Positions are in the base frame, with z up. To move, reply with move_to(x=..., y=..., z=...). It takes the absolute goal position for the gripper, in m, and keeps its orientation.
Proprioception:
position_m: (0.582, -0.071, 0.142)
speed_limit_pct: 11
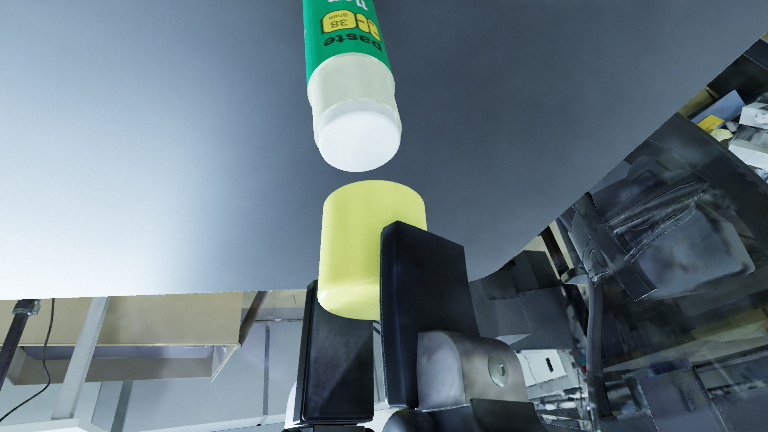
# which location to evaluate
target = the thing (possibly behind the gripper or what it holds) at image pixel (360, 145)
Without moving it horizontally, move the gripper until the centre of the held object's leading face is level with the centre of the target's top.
move_to(x=0.582, y=-0.071, z=0.126)
